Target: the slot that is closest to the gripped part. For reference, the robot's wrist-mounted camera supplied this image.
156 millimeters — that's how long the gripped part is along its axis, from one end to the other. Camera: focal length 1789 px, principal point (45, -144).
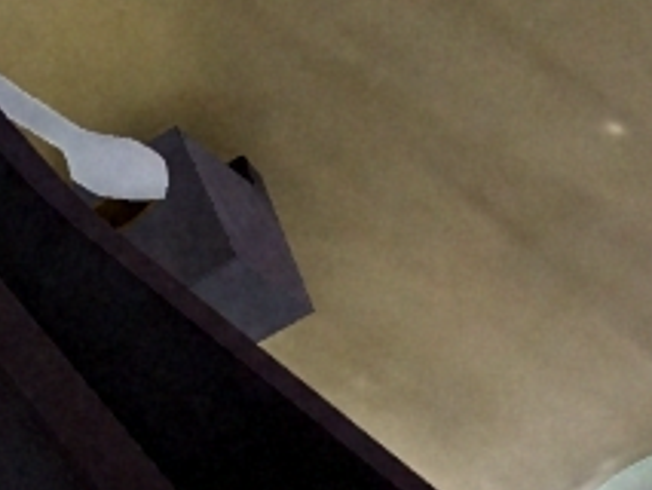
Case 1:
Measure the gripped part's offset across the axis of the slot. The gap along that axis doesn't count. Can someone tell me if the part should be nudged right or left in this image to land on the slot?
It should be nudged left.

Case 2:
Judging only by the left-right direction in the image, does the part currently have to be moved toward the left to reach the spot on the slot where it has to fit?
Yes

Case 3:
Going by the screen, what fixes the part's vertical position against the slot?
Bring it higher

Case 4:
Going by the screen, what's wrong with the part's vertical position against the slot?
It's low
